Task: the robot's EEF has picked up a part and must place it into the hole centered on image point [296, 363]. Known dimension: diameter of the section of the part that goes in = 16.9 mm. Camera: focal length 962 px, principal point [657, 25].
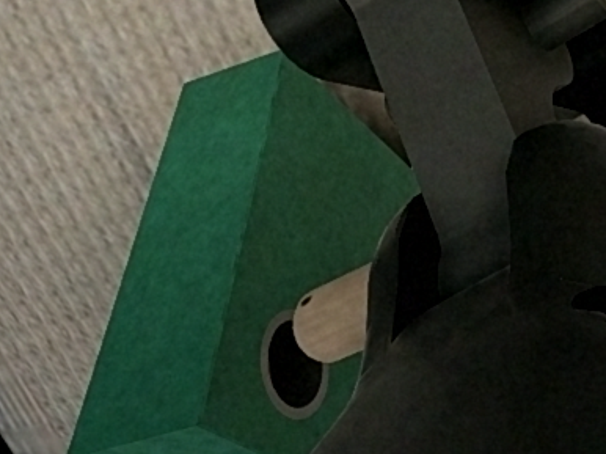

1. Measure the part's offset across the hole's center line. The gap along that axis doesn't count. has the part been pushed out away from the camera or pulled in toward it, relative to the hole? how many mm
pulled in toward the camera, 18 mm
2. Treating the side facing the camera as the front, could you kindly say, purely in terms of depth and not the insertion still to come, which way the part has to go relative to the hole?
Toward the back
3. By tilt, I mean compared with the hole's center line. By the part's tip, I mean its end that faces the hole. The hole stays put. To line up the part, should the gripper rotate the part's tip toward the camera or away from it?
Rotate the tip 13.9° toward the camera.
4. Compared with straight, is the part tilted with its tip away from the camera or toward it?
It's tilted with its tip away from the camera.
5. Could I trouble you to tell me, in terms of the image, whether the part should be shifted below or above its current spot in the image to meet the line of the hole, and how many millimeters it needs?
Below, 7 mm
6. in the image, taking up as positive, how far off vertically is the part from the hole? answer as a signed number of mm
+7 mm
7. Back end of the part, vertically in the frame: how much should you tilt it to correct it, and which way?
6.1°, down
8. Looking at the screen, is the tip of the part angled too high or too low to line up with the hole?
Too low
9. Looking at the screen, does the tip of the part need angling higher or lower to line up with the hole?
Higher
